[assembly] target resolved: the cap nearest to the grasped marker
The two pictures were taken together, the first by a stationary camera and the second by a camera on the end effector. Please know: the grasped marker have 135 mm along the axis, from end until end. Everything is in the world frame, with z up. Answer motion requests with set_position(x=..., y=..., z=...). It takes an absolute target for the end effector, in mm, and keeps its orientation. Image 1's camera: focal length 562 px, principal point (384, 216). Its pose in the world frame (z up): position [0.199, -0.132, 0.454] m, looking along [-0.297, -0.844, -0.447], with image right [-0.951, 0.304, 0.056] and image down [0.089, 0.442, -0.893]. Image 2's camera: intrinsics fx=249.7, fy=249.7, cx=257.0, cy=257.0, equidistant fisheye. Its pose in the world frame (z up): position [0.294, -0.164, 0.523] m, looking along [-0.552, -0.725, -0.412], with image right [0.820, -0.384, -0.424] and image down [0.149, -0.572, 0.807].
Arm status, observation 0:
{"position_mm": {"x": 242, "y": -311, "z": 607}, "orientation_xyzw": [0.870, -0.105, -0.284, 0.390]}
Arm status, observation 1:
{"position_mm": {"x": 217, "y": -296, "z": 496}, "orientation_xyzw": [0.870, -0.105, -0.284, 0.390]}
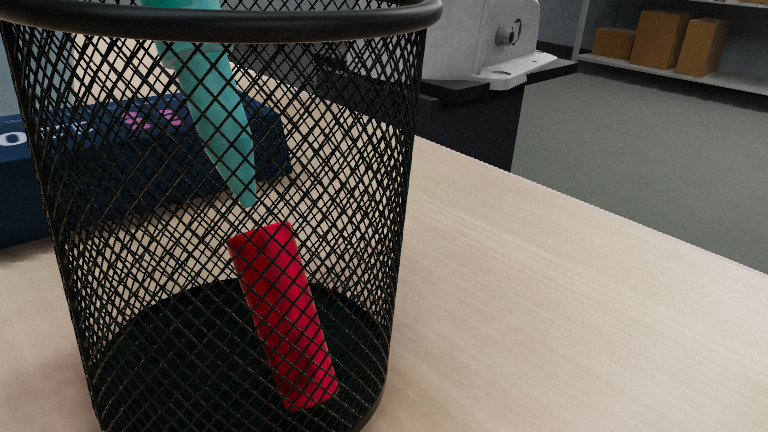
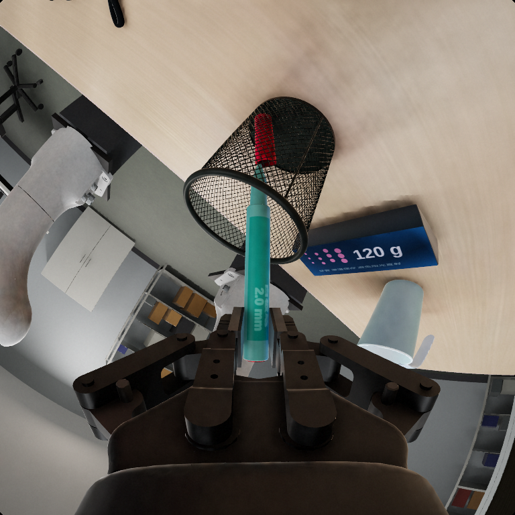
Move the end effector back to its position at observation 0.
set_position(x=242, y=-311, z=607)
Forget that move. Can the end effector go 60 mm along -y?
set_position(x=217, y=-356, z=496)
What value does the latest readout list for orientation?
[0.870, -0.105, -0.284, 0.390]
